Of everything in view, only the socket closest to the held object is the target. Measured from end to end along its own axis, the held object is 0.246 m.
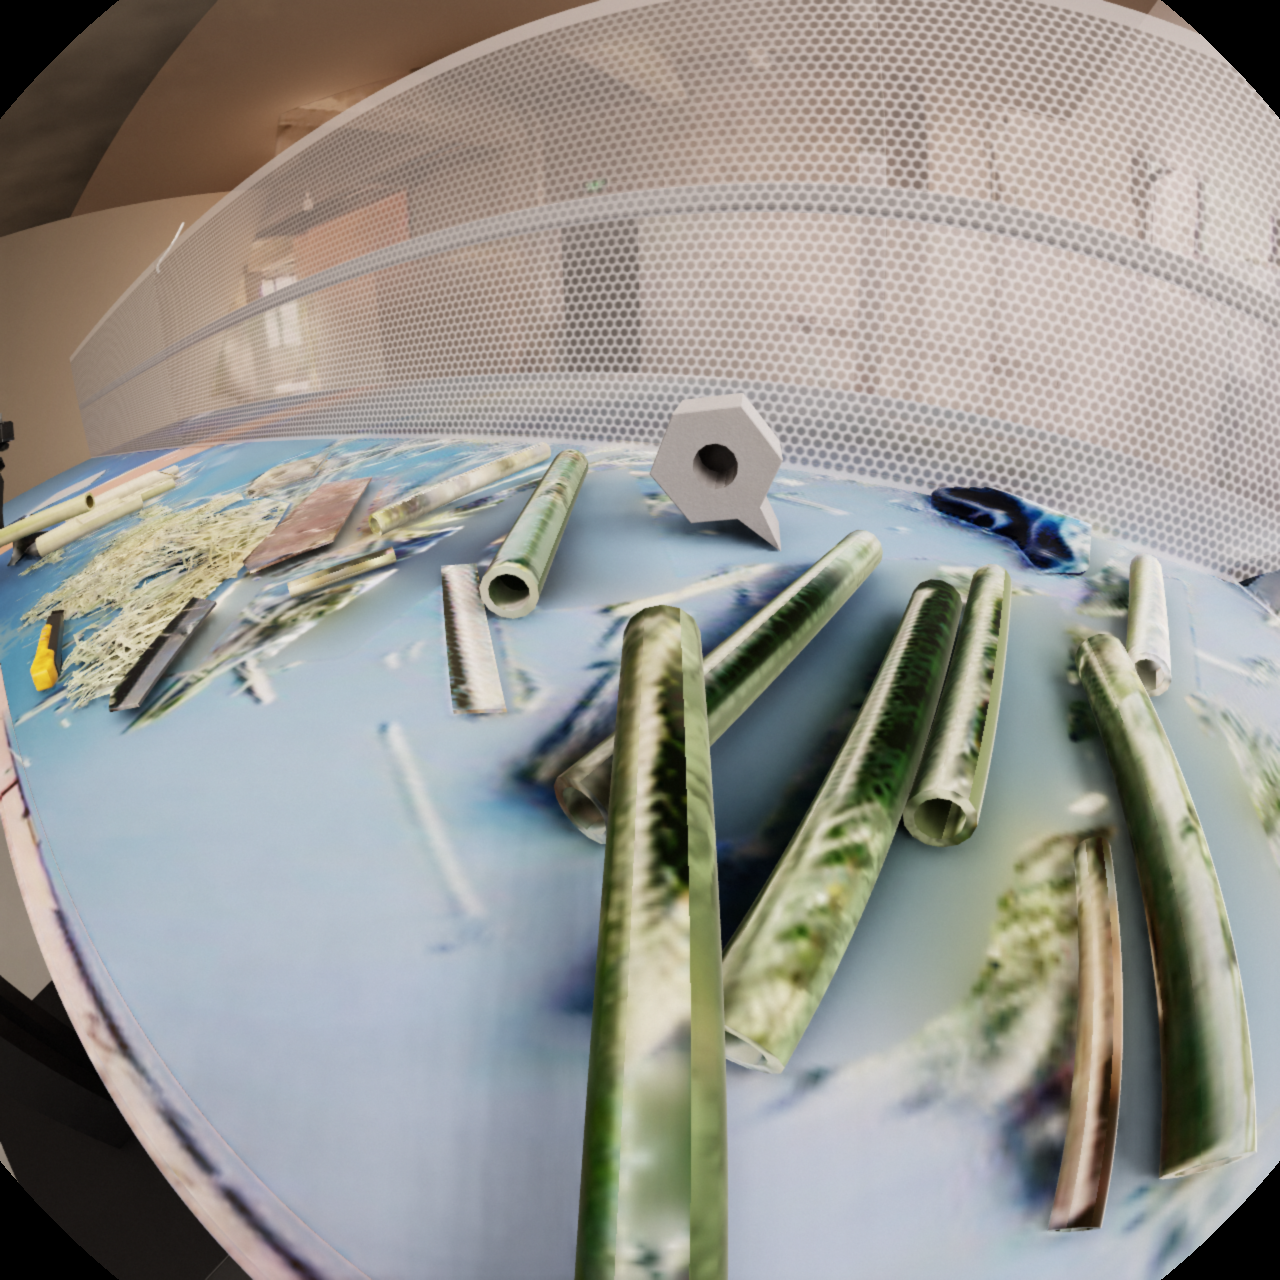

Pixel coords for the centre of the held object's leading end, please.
(661, 638)
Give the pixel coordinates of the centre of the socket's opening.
(715, 466)
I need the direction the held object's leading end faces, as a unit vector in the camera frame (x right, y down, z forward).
[0.03, -0.62, 0.79]
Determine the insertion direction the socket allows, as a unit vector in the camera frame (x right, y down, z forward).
[0.18, -0.54, 0.82]
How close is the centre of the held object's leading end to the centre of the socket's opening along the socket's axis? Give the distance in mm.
179.8 mm
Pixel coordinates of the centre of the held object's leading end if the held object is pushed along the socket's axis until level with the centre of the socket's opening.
(707, 474)
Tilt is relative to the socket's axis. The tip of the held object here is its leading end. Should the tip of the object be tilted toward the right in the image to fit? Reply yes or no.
yes
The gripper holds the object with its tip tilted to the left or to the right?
The tip is tilted to the left.
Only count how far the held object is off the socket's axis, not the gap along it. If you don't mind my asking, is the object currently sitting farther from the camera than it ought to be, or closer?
farther
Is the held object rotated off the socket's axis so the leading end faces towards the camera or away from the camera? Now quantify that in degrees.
towards, 3°
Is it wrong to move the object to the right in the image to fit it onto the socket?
No
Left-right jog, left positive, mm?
-3.4 mm
